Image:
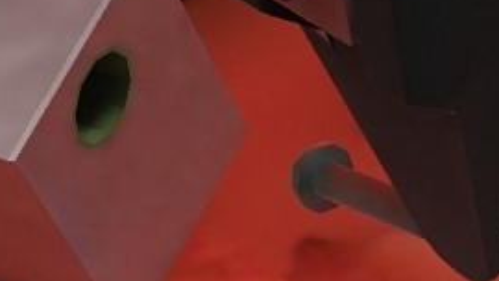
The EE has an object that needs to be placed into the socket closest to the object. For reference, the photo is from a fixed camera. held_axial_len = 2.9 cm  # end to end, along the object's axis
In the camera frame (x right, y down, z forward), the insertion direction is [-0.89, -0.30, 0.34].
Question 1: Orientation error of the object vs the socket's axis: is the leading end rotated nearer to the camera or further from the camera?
Further
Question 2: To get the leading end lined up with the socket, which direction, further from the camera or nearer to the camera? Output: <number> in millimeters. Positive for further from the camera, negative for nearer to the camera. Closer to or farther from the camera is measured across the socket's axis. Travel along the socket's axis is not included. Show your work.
Leading end at (309, 172), socket at (103, 97)
Gap along the axis ≈ 23.5 mm
Pushed straight in, it lands at (87, 95)
Its miss has a component of 15.9 px nearer to the camera
Scale that way ≈ 5.34 px/mm
Offset = 15.9 / 5.34 = 3.0 mm
Answer: +3.0
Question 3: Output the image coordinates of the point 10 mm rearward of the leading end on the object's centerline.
(380, 200)
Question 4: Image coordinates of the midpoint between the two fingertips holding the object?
(482, 264)
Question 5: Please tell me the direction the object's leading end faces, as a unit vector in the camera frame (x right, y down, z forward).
[-0.68, -0.25, 0.69]
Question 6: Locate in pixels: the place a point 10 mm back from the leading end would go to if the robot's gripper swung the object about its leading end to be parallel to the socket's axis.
(408, 205)
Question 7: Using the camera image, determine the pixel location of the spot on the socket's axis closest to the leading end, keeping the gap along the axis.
(323, 173)
